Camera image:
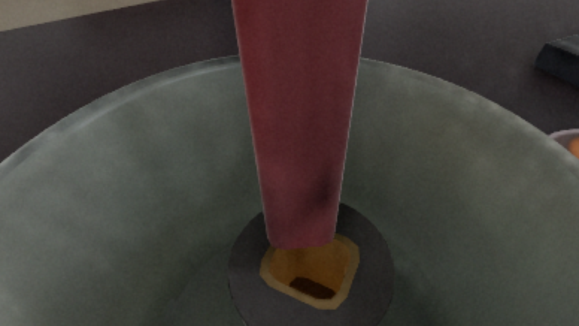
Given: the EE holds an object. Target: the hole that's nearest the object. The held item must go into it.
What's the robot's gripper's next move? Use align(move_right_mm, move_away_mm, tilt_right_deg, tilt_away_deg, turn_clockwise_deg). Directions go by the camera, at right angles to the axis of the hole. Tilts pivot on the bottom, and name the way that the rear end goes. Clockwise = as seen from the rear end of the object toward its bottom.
align(2.7, -5.1, 0, -3, 31)
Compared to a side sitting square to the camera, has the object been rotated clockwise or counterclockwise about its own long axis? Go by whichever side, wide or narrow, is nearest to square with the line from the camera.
Counterclockwise
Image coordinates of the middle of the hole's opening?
(310,260)
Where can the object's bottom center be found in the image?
(299,222)
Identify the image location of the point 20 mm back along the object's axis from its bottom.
(299,162)
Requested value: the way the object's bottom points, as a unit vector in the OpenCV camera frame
[0.02, 0.69, 0.72]
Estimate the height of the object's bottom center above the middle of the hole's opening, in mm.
9.9 mm
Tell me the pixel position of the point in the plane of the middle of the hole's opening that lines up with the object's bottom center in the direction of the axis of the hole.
(300,243)
